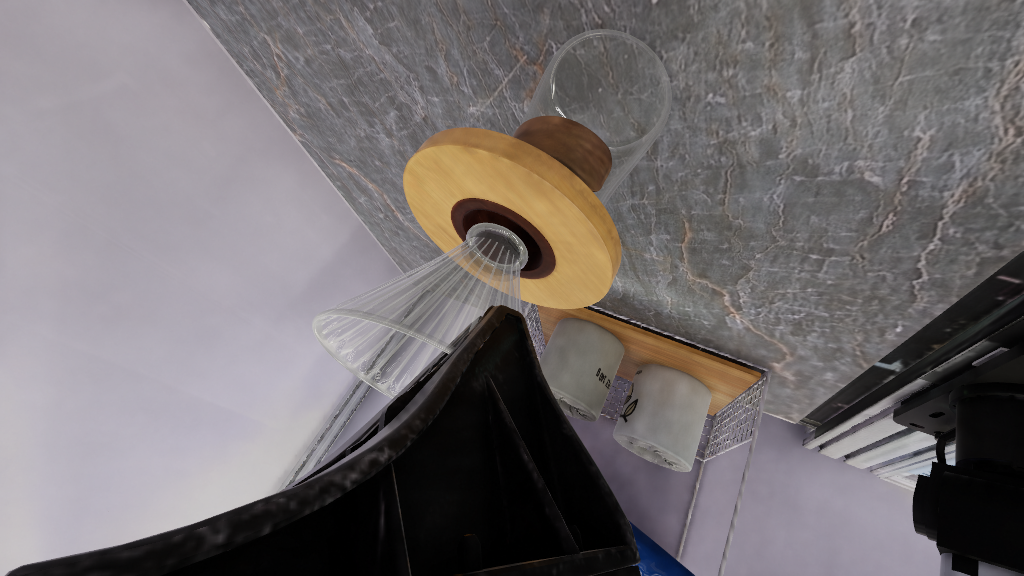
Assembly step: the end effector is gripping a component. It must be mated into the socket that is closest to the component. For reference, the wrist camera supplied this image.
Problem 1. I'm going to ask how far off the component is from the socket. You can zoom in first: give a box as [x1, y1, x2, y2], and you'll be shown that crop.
[390, 140, 650, 400]
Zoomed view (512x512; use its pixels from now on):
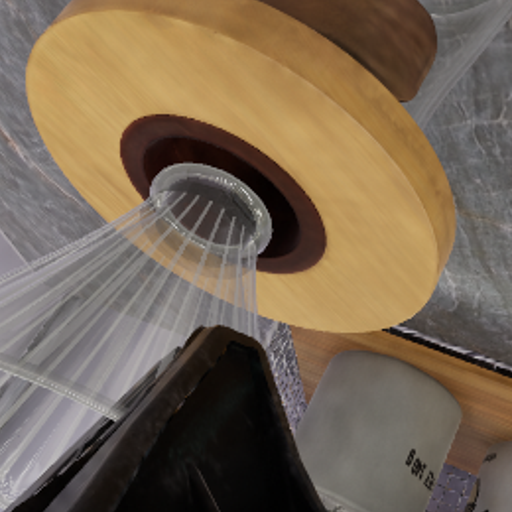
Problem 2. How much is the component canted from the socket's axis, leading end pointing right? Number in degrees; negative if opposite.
-3.3
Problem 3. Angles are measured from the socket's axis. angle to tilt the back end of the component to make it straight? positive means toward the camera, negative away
-9.5°
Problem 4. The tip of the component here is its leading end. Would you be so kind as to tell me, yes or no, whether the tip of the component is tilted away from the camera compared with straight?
Yes
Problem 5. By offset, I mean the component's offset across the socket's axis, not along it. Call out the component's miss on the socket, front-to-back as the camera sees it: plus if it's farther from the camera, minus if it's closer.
-4 mm
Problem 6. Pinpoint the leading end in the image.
[212, 210]
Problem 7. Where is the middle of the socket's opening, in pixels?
[219, 202]
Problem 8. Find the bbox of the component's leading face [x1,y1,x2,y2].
[153, 160, 273, 253]
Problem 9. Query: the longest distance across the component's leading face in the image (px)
130 px
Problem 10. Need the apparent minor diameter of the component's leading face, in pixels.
78 px
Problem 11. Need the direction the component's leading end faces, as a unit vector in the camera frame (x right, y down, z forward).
[0.36, -0.76, 0.54]
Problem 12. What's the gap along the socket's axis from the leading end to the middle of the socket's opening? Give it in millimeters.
5 mm
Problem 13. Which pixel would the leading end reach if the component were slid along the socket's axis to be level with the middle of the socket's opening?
[221, 195]
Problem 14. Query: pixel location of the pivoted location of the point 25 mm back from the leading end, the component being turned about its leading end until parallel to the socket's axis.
[164, 286]
